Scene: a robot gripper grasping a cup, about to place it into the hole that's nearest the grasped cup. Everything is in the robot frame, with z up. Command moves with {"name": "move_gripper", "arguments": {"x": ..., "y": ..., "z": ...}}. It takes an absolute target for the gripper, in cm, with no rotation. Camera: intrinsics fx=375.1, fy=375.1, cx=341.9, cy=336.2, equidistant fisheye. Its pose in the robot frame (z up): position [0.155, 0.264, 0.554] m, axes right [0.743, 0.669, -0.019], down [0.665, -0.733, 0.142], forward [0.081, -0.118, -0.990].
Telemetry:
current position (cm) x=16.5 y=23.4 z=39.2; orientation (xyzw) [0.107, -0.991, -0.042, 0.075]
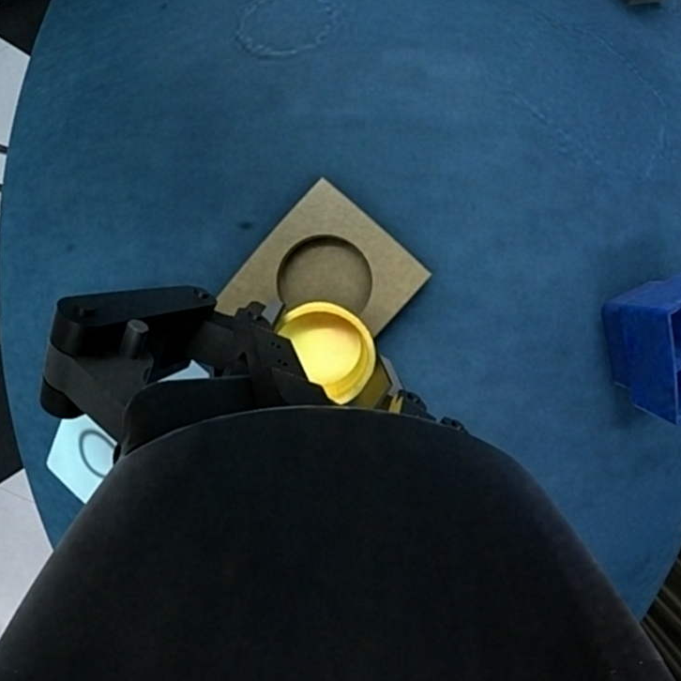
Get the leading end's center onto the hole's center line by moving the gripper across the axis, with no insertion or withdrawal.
{"name": "move_gripper", "arguments": {"x": 14.7, "y": 25.7, "z": 39.2}}
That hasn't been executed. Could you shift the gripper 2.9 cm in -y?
{"name": "move_gripper", "arguments": {"x": 16.5, "y": 20.5, "z": 39.2}}
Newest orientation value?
[0.107, -0.991, -0.042, 0.075]
